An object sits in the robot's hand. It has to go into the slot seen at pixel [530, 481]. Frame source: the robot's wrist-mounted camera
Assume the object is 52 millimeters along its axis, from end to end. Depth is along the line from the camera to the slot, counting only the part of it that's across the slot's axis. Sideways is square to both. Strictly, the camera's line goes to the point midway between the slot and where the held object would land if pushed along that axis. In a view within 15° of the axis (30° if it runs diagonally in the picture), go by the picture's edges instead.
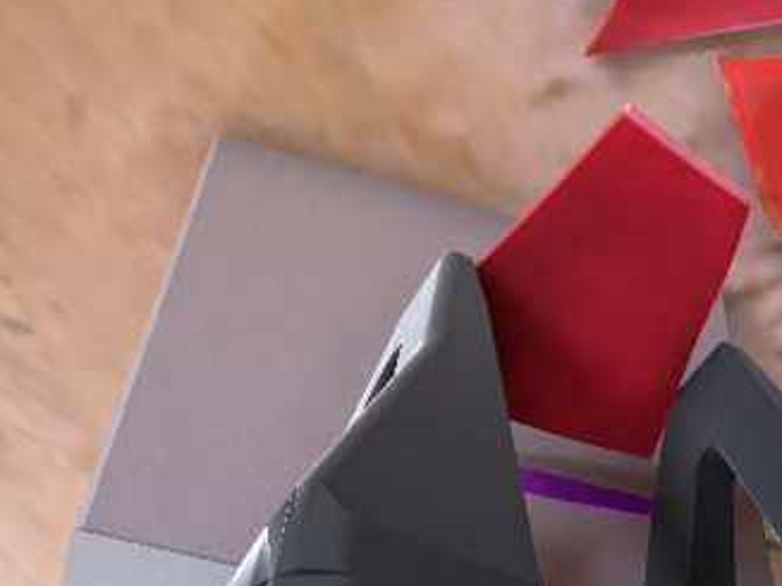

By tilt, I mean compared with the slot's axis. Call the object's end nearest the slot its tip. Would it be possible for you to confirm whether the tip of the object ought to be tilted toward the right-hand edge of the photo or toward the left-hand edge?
It ought to be tilted toward the right-hand edge.

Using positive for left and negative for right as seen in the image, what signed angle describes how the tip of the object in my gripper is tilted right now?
5°

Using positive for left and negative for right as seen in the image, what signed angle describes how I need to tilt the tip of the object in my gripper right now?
-5°

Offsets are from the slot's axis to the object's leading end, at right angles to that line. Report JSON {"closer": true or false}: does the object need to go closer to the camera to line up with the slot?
{"closer": false}

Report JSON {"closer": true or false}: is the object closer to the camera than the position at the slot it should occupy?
{"closer": true}

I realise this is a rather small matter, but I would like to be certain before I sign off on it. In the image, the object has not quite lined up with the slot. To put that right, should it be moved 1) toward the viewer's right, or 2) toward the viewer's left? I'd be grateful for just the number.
1

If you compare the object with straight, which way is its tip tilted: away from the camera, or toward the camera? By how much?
Toward the camera, 3 degrees

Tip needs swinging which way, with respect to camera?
Away from the camera.
